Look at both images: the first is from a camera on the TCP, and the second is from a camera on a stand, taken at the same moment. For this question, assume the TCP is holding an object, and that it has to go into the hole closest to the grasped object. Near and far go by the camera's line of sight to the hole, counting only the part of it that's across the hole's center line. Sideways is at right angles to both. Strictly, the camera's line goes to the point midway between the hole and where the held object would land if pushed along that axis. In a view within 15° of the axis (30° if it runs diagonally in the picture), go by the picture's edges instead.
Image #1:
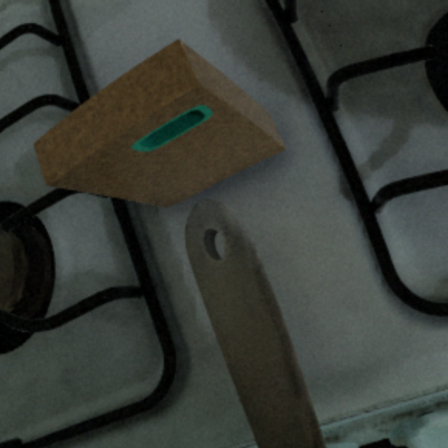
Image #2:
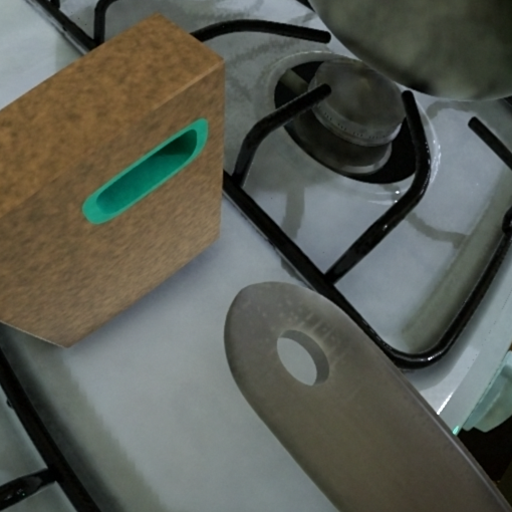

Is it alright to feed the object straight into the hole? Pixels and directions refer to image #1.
No. Move the object 5 mm toward the camera. Then slide it straight in.
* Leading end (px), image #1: (203, 203)
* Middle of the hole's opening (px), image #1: (172, 129)
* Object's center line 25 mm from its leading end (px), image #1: (227, 268)
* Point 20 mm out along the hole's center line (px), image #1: (191, 177)
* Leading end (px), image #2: (240, 294)
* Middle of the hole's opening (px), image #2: (149, 173)
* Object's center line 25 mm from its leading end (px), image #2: (329, 395)
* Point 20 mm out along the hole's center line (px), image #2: (216, 246)
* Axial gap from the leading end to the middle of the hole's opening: 29 mm
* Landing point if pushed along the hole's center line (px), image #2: (147, 189)
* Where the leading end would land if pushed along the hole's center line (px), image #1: (176, 134)

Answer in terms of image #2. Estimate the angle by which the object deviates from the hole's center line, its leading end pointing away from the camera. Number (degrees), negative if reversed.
+1
